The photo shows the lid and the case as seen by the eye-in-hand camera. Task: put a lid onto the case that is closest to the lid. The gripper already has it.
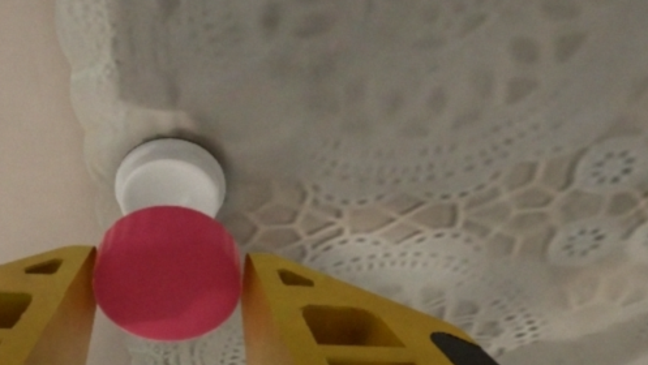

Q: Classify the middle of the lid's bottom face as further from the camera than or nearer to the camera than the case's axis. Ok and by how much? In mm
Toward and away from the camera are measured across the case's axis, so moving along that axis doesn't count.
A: 8.1 mm nearer
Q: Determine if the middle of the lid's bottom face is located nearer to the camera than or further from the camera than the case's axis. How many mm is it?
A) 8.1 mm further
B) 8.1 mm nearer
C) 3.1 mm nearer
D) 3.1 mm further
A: B
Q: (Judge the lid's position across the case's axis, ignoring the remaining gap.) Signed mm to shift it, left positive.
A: 0.7 mm
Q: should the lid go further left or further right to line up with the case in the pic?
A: further left
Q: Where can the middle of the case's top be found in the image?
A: (169, 202)
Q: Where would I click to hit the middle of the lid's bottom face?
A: (168, 261)
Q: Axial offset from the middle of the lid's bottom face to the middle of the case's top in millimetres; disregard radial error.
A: 30.3 mm
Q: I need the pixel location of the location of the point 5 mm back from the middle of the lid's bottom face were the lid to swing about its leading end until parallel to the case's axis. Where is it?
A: (167, 280)
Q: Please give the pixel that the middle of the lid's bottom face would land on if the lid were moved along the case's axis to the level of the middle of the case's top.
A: (173, 176)
